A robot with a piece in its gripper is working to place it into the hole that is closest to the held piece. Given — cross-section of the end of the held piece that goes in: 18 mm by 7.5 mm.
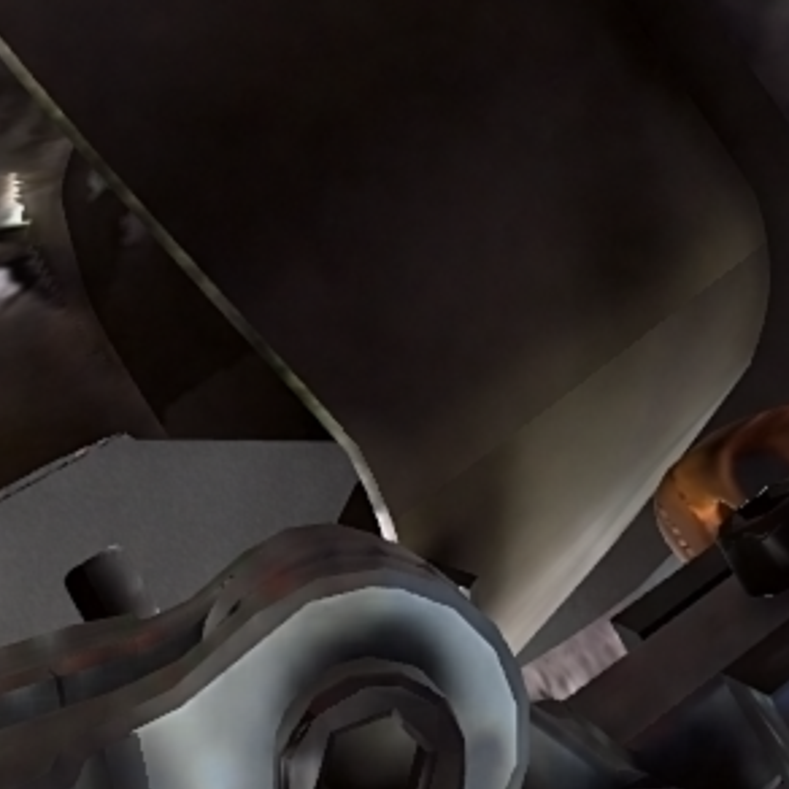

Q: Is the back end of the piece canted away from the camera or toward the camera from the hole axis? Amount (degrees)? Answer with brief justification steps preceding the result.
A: If it were straight, the piece would be seen about 41° from end-on
It's seen about 33° from end-on
Its back end leans 41 - 33 = 8° toward the camera, so its leading end points away from the camera
Final answer: toward, 8°

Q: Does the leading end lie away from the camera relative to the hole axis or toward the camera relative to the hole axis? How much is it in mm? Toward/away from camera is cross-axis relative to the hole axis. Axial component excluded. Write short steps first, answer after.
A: Leading end at (681, 519), hole at (118, 609)
Gap along the axis ≈ 172.7 mm
Pushed straight in, it lands at (134, 607)
Its miss has a component of 16.0 px away from the camera
Scale that way ≈ 5.16 px/mm
Offset = 16.0 / 5.16 = 3.1 mm
Final answer: away, 3.1 mm

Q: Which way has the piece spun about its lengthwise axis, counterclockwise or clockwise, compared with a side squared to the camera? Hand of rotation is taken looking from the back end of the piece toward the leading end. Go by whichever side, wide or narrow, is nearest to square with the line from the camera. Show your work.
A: Across its leading end, its midline runs from (663, 488) to (700, 550)
Square to the camera, that would run from (676, 483) to (687, 557)
So it's rolled about 26° counterclockwise
Final answer: counterclockwise

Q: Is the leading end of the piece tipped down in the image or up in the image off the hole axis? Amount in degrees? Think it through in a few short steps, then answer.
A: Leading end at (681, 519)
10 mm back along its center line: (734, 511)
If it were straight, that would be at (743, 510)
The difference has a component of 0.0 px down in the image
At about 9.91 px/mm, that's 0.0 / 9.91 = 0.0 mm
Its back end leans asin(0.0 / 10) = 0° that way
Final answer: 0°

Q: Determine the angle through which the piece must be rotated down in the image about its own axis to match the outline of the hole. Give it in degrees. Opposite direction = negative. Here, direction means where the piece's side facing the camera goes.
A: -1

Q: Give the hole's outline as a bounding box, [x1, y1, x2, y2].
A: [59, 539, 175, 680]

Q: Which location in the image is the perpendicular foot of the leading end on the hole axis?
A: (660, 521)
